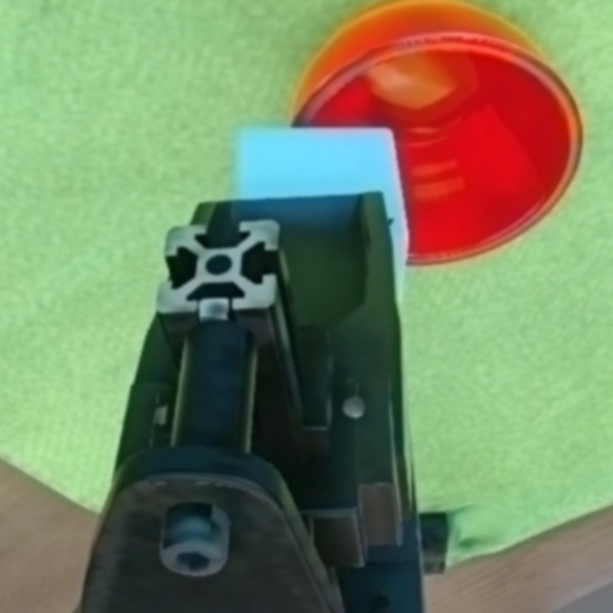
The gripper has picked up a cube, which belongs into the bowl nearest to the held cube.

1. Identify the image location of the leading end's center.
(311,184)
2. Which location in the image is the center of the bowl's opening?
(433,162)
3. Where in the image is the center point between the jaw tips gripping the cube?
(305,278)
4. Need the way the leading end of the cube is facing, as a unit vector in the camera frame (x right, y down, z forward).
[-0.05, -0.66, 0.75]
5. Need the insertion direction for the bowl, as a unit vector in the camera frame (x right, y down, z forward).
[-0.06, -0.65, 0.76]
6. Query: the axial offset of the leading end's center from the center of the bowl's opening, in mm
3.1 mm
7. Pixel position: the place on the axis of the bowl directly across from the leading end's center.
(436,175)
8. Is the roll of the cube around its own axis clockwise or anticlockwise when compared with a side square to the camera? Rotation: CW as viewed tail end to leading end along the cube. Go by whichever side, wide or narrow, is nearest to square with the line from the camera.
Clockwise
